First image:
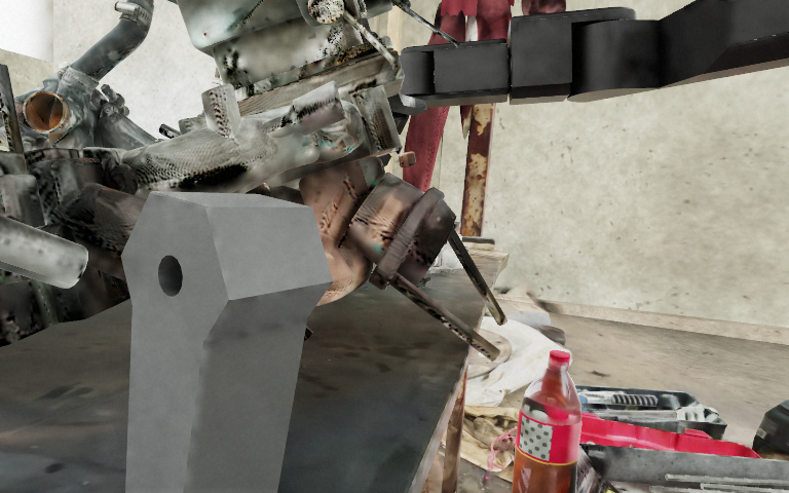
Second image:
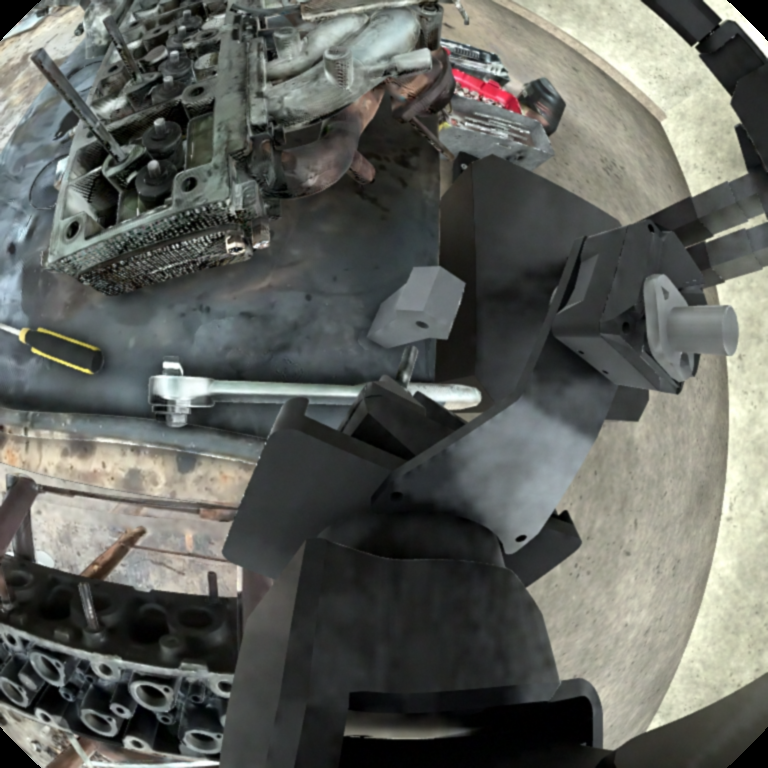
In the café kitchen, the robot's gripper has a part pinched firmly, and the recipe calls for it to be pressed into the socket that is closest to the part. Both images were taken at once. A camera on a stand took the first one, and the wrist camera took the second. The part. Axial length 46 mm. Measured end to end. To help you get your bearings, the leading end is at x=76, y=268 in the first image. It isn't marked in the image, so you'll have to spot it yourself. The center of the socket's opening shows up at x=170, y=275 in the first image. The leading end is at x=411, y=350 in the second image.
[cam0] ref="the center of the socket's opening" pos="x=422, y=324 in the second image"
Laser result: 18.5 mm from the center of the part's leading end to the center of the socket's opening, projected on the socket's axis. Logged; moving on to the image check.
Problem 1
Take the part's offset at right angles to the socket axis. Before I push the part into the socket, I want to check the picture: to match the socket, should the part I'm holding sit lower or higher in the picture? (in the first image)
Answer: lower
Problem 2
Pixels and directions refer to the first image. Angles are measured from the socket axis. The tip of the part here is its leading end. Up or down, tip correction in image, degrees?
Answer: Up 25°
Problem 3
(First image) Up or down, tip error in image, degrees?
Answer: Down 25°
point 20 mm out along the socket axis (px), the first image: x=72, y=287
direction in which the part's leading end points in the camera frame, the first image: [0.52, 0.37, 0.77]
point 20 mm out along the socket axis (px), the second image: x=410, y=354
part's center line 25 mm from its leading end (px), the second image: x=401, y=382
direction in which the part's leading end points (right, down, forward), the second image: [0.26, -0.75, 0.60]
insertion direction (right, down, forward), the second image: [0.37, -0.91, 0.20]
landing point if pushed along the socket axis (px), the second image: x=422, y=322
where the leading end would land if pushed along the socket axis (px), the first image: x=166, y=260
